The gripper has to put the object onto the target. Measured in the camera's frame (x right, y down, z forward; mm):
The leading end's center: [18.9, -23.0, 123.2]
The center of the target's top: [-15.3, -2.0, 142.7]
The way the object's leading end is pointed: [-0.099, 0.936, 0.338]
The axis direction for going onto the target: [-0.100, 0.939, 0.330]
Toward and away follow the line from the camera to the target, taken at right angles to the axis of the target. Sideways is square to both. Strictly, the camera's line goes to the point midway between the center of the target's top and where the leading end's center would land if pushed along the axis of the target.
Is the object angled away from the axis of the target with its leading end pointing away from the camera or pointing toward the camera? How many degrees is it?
0 degrees
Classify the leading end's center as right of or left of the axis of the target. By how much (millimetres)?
32 mm right
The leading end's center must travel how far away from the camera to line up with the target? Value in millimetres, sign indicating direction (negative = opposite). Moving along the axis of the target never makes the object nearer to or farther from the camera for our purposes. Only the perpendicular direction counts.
10
